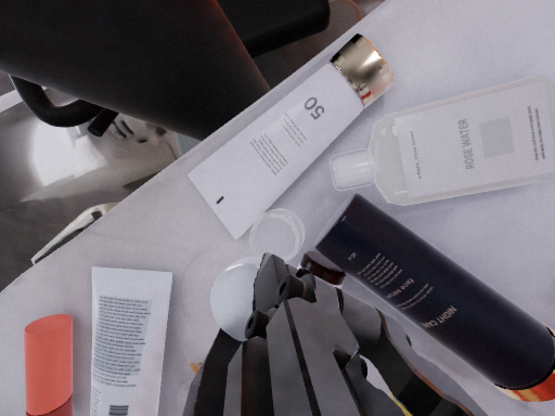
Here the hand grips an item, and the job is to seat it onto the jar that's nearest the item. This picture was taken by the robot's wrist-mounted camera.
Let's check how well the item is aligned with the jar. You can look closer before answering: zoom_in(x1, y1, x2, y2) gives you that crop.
zoom_in(190, 150, 360, 320)
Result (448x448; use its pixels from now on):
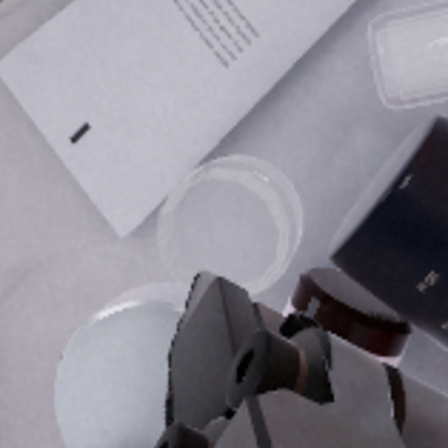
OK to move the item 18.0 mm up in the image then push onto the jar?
No. Swing the item's tail end 2.7 degrees down in the image, pivoting on its leading end. Then make that move, and guide it straight on.
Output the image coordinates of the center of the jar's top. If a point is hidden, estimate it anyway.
(219, 238)
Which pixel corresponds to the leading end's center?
(173, 378)
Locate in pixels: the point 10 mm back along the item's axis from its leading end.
(156, 401)
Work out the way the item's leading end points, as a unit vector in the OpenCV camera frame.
[0.18, -0.04, 0.98]
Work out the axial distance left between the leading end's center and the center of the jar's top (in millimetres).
36.5
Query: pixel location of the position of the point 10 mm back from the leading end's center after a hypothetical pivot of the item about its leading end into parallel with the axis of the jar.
(154, 404)
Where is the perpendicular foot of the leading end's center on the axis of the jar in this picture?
(172, 282)
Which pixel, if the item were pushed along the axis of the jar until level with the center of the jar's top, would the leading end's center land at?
(219, 311)
